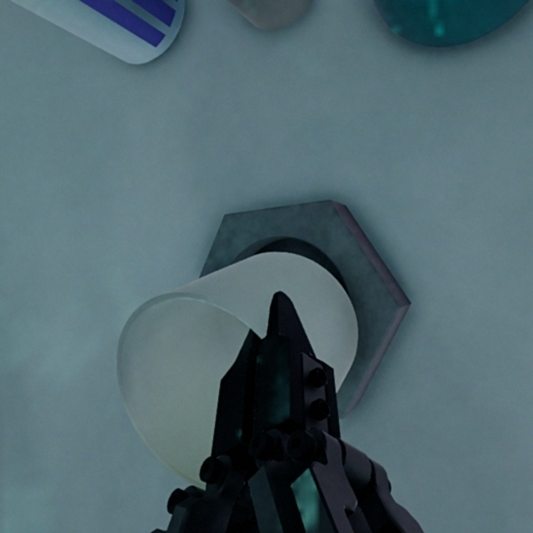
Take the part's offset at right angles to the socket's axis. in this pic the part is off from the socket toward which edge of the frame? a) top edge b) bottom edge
b

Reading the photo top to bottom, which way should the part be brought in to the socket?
Toward the top

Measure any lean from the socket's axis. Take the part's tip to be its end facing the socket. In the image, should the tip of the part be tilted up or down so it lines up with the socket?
down

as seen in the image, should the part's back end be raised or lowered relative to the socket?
it should be raised.

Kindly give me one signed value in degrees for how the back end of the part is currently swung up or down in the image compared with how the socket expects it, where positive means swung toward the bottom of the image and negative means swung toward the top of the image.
+14°

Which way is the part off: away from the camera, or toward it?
toward

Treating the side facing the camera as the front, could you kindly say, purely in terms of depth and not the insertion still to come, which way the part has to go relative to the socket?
Toward the back

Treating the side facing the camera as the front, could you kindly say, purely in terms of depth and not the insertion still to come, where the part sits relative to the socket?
In front of it
